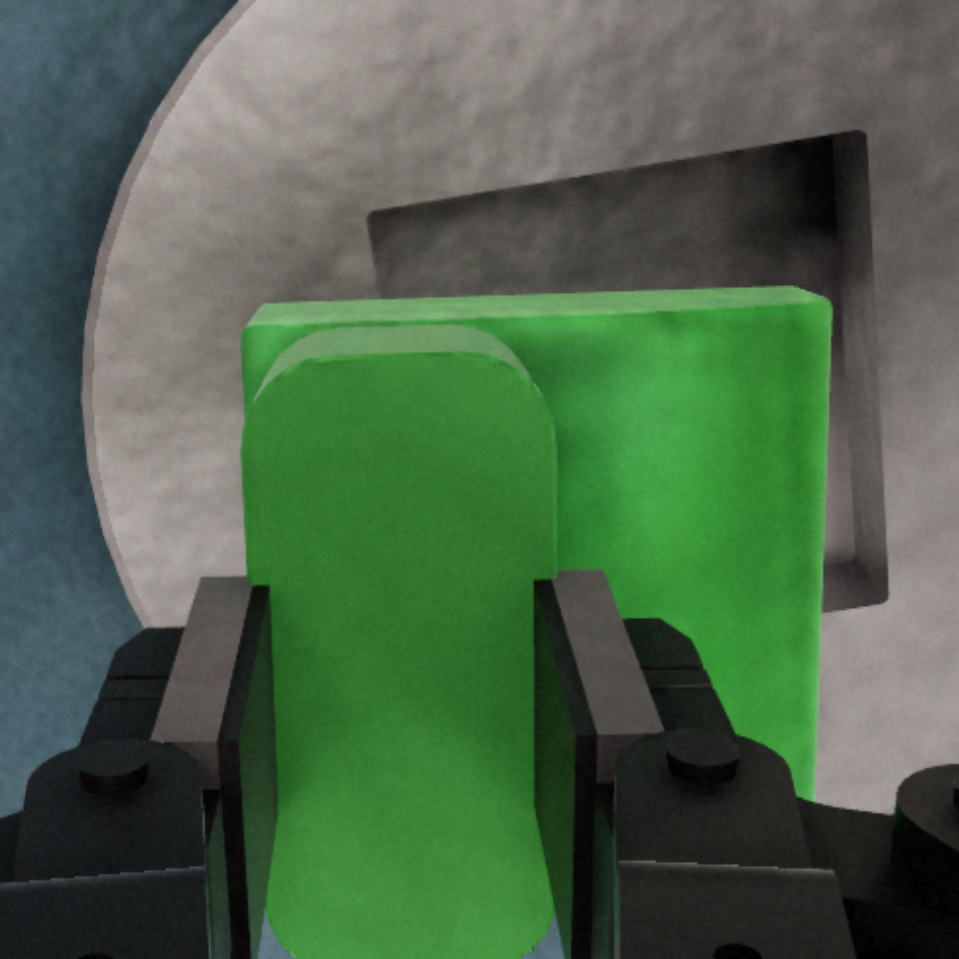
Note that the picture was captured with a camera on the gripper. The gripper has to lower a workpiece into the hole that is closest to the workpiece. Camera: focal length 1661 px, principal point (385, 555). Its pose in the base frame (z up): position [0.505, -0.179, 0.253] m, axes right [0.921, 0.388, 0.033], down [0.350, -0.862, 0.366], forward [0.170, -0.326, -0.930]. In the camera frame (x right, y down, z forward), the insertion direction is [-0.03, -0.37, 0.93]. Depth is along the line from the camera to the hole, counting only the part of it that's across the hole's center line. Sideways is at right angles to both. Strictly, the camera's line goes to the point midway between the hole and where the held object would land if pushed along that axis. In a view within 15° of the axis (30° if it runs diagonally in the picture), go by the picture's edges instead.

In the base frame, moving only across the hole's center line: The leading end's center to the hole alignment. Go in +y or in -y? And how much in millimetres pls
+y, 14.6 mm

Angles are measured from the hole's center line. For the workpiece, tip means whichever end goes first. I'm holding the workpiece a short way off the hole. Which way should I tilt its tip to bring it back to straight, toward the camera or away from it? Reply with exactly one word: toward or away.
toward

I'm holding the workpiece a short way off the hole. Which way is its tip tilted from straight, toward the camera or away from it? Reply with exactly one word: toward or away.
away

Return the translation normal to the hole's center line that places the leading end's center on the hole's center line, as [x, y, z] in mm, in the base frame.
[14.7, 14.6, 0.0]

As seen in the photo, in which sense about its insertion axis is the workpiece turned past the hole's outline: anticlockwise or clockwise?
clockwise

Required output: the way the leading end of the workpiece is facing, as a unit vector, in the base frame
[0.08, -0.11, -0.99]

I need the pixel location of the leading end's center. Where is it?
(530, 564)

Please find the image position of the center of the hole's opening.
(640, 417)

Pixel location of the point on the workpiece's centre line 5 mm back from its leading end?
(534, 574)

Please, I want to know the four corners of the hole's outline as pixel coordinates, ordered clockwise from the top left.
(364, 210), (866, 128), (889, 603), (439, 674)

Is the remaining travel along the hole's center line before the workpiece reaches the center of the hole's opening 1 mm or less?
No

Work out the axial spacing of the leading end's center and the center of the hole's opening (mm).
35.5 mm

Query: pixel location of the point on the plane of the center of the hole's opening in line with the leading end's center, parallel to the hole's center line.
(502, 471)

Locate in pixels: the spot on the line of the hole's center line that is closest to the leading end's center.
(692, 502)

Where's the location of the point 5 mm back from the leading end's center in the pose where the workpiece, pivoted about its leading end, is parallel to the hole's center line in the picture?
(535, 580)
